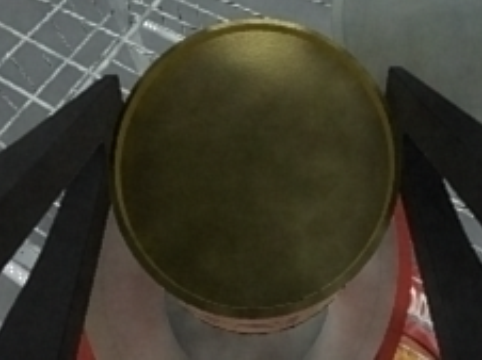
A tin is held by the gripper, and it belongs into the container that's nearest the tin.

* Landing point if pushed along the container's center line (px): (257, 200)
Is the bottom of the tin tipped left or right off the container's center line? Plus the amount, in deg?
Left, 1 degree
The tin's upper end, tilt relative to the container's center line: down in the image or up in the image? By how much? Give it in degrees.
0 degrees
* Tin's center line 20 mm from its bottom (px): (256, 169)
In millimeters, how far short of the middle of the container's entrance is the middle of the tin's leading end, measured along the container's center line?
Unclear from nearly end-on: probably 0 to 13 mm. A look from the side would help.
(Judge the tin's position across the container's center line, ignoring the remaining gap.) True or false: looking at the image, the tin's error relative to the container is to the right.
True
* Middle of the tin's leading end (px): (256, 192)
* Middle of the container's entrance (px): (240, 228)
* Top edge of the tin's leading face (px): (259, 88)
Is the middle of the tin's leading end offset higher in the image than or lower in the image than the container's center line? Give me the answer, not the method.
Higher
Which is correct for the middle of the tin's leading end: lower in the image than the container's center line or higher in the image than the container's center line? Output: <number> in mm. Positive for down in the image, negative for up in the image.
-7
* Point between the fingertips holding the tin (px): (255, 91)
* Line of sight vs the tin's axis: 15 degrees
